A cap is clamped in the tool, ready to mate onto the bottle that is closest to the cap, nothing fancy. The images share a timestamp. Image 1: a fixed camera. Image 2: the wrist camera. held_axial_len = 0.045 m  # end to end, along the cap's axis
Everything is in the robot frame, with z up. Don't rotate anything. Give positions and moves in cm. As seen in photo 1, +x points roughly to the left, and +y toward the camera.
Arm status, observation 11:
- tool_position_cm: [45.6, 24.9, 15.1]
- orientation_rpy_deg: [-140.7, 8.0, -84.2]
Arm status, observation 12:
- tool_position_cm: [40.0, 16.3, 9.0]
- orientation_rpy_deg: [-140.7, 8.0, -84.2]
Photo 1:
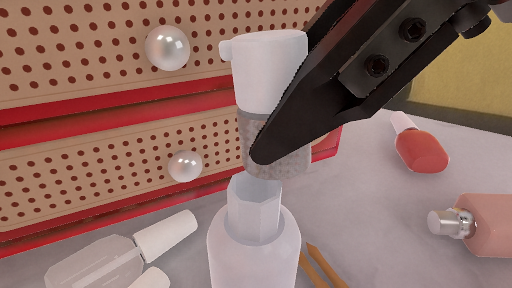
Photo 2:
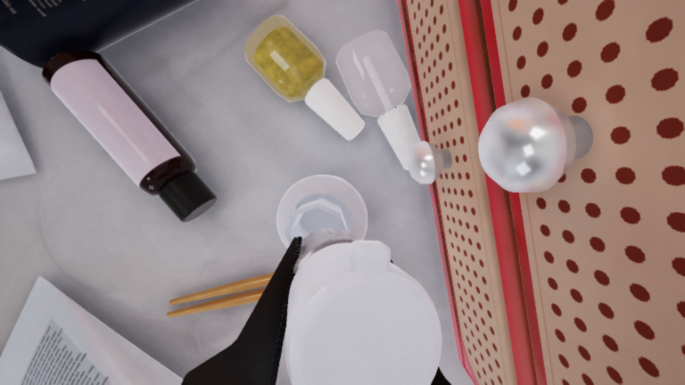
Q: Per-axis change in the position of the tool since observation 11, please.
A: [-5.6, -8.6, -6.1]
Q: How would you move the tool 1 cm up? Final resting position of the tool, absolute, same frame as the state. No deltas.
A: [40.0, 16.3, 10.0]
